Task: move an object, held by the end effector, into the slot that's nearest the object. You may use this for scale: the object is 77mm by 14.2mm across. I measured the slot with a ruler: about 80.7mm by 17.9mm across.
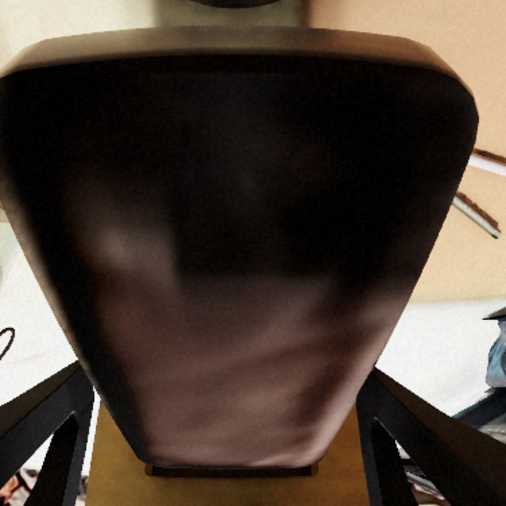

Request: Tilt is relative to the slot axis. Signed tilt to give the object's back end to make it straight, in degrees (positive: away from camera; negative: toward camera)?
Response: +2°
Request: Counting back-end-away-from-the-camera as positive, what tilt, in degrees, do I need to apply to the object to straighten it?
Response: 2 degrees
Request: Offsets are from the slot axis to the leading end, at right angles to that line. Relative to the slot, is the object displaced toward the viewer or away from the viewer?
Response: Toward the viewer
